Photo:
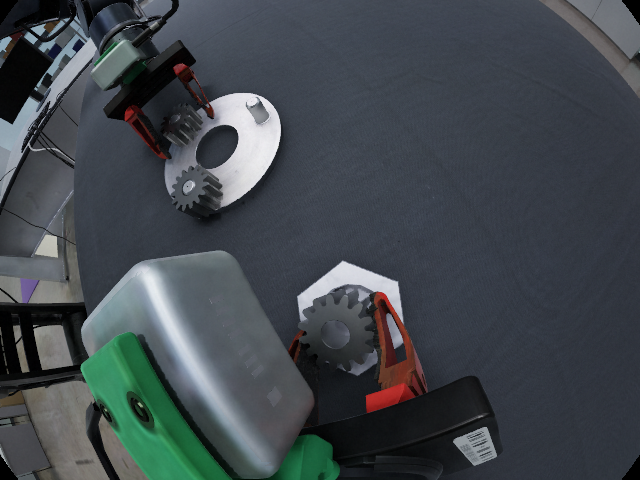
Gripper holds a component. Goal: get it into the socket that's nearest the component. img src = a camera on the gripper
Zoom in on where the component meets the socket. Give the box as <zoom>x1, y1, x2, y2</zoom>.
<zoom>280, 250, 420, 390</zoom>
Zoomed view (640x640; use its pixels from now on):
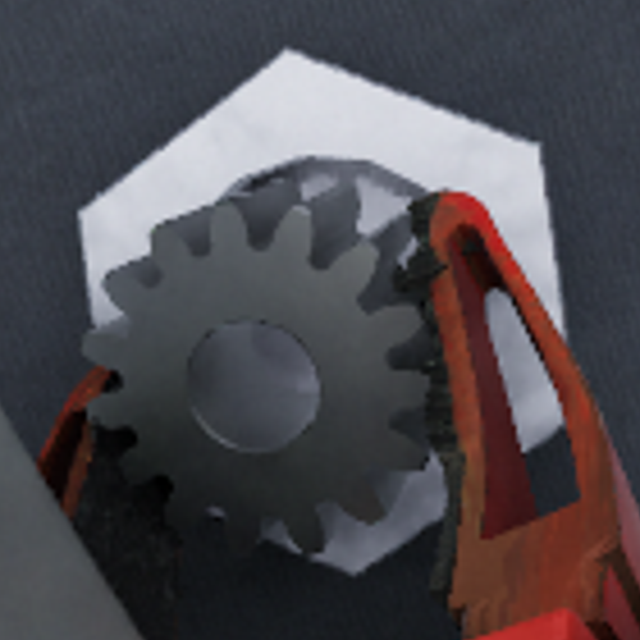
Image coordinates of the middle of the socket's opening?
(323, 317)
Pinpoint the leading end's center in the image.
(308, 336)
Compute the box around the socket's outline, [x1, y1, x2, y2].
[163, 157, 486, 476]
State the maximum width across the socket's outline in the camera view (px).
325 px
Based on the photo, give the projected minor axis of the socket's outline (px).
318 px
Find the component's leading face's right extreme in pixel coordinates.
(470, 340)
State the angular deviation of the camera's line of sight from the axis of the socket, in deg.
7°
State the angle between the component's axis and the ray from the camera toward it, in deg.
20°
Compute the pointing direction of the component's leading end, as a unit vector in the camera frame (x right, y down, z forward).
[0.34, 0.07, 0.94]
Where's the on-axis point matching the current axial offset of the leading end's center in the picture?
(320, 321)
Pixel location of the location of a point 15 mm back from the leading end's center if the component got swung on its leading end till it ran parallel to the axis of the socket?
(296, 350)
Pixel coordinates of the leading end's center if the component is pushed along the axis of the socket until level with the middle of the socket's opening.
(311, 332)
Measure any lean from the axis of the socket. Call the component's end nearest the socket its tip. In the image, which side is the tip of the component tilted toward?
Right
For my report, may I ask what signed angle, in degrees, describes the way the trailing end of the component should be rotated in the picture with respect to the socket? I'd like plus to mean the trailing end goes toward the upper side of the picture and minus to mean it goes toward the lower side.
+7°
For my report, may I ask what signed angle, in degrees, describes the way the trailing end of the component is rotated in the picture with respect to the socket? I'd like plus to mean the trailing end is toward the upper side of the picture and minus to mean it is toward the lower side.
-7°
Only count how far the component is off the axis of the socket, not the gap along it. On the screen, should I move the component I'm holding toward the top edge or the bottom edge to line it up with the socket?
top
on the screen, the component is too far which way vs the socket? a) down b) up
a
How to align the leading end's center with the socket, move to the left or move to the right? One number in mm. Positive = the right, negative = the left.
1.6
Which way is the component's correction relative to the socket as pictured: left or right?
Right
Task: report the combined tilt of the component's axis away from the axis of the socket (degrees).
11°
